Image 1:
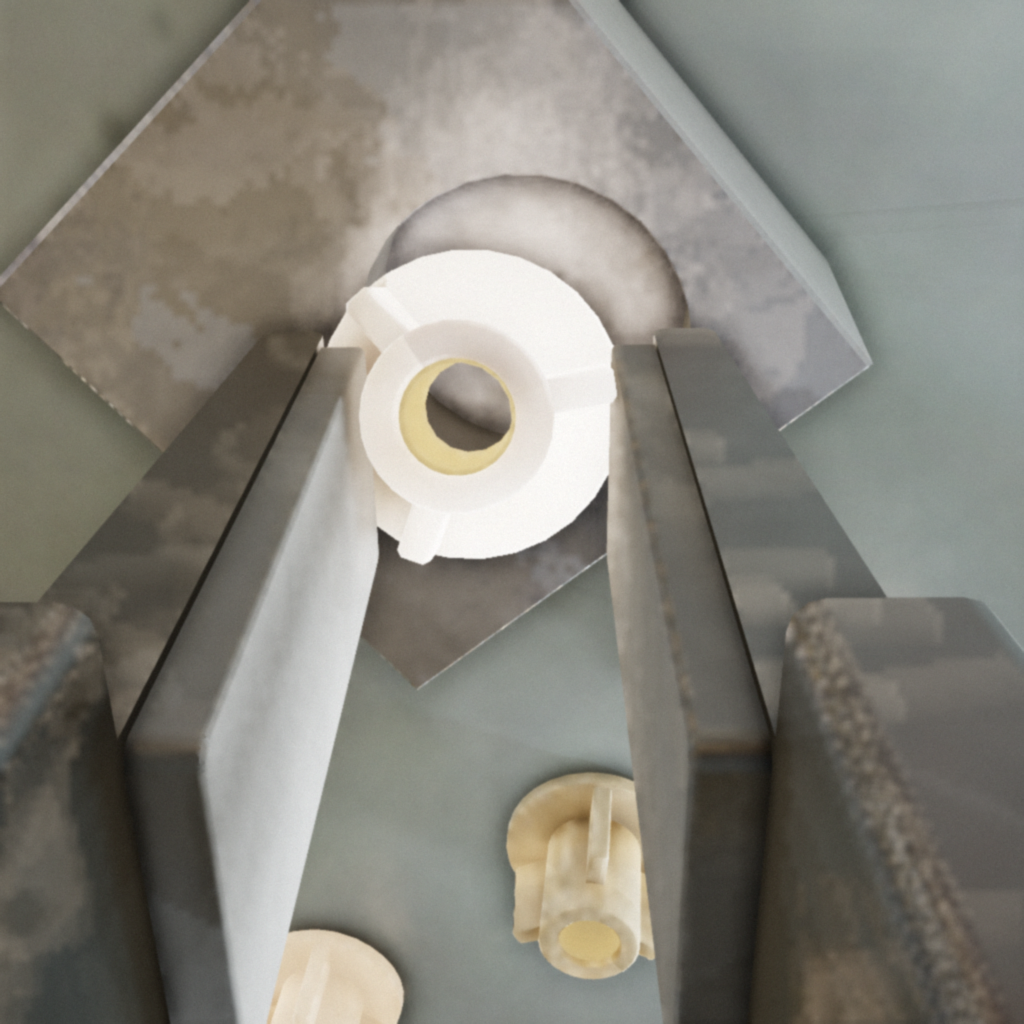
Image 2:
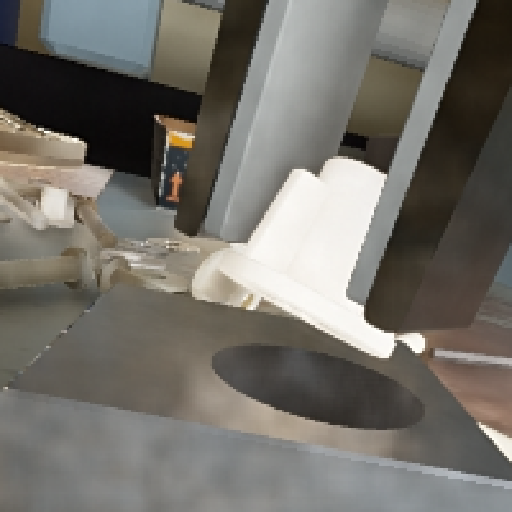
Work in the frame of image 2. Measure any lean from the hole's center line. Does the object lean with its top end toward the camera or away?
away

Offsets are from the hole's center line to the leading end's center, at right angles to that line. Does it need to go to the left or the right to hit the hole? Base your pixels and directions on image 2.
right

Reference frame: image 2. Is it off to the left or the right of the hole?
left

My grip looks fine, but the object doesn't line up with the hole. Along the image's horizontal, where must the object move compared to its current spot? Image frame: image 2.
To the right of it.

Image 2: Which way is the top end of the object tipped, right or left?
It's tipped right.

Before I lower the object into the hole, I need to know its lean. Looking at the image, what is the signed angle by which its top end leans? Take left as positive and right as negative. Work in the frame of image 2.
-15°

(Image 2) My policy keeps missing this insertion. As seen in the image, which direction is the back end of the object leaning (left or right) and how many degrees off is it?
Right, 15 degrees
